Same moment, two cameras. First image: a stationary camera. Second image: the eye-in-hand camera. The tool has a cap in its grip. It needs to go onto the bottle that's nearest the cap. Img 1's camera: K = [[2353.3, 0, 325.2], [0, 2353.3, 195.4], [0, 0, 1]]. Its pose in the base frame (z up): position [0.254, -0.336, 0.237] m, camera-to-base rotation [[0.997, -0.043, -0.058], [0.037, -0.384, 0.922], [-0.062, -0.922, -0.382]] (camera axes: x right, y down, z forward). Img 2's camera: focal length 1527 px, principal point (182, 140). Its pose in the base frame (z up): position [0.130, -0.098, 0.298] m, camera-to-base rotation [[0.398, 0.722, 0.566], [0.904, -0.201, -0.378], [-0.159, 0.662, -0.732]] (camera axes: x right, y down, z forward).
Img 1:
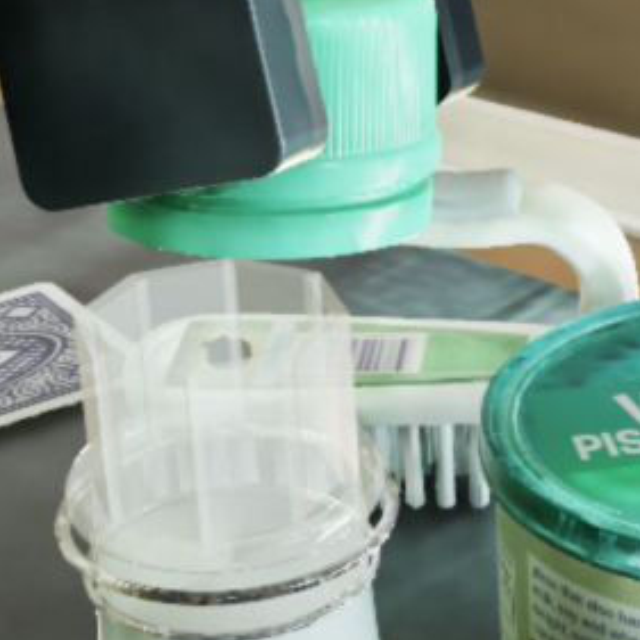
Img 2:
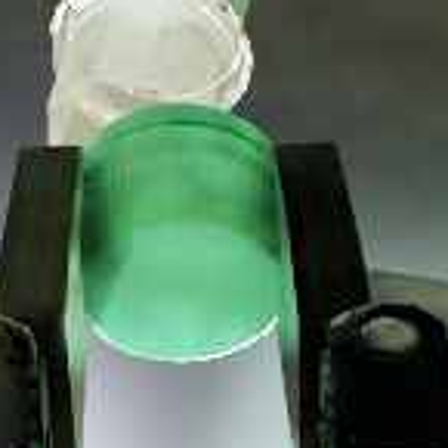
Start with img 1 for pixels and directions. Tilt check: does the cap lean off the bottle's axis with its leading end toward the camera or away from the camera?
toward
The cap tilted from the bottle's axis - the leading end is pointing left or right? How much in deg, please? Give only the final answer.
left, 4°
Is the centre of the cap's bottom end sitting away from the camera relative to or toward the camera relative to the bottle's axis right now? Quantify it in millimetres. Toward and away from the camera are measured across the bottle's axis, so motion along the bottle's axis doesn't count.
away, 5.7 mm
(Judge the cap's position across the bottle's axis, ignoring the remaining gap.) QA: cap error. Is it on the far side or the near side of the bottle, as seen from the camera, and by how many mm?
Far side, 5.7 mm
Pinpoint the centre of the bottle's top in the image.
(210, 314)
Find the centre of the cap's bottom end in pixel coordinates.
(268, 219)
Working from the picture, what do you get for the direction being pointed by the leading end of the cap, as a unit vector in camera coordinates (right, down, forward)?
[0.00, 0.97, 0.23]
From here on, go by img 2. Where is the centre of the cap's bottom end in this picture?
(179, 181)
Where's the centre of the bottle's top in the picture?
(126, 138)
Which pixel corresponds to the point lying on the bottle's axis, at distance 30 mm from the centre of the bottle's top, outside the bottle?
(74, 321)
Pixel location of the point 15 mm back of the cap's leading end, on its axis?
(181, 272)
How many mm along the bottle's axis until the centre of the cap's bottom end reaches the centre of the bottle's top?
4.9 mm
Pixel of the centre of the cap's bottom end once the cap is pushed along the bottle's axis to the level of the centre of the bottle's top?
(186, 154)
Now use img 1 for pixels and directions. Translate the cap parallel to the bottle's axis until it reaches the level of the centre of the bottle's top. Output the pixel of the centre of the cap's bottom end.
(273, 277)
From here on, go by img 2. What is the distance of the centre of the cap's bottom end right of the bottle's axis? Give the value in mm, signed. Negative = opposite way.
7.6
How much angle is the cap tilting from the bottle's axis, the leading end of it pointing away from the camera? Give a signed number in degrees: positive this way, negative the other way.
3
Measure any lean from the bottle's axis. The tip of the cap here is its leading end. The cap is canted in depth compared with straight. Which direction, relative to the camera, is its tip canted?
Away from the camera
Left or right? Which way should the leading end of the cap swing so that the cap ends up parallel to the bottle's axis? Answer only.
right
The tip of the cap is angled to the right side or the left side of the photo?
It is angled to the left side.
